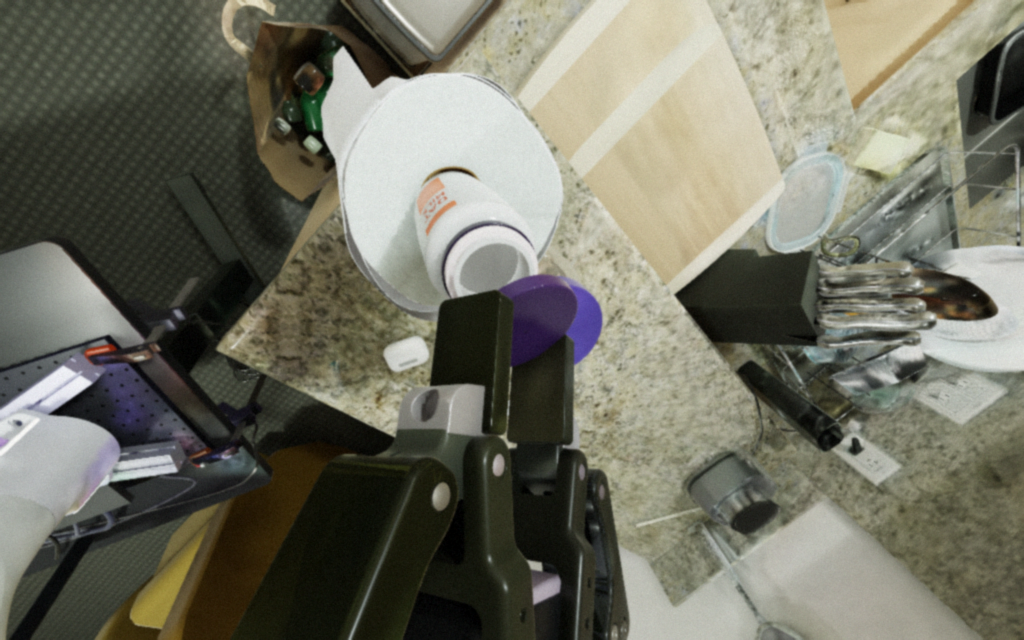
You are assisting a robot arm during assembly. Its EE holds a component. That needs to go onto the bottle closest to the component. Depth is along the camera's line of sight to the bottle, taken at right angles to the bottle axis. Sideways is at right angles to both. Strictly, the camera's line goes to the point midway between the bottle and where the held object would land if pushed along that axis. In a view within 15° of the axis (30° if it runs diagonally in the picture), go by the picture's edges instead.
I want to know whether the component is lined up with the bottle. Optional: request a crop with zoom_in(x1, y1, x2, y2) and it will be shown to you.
zoom_in(390, 190, 620, 420)
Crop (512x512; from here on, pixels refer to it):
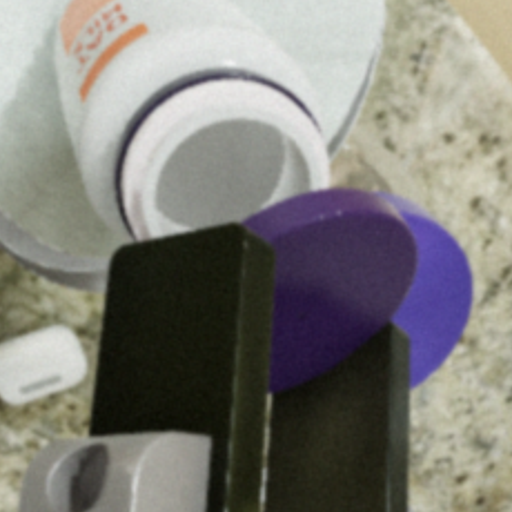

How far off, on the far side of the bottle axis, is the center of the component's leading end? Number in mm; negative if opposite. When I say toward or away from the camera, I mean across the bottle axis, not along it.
0.2

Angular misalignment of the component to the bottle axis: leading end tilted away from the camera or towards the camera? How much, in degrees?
22° towards

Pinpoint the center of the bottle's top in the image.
(234, 196)

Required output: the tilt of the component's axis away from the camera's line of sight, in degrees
56

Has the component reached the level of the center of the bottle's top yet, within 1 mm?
no

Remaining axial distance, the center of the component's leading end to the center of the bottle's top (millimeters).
32.7 mm

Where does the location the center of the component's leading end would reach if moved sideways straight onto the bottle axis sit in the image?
(288, 287)

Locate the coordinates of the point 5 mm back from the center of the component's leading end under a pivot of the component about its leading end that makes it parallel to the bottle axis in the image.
(298, 305)

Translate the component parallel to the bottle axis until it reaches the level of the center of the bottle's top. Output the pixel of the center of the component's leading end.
(235, 197)
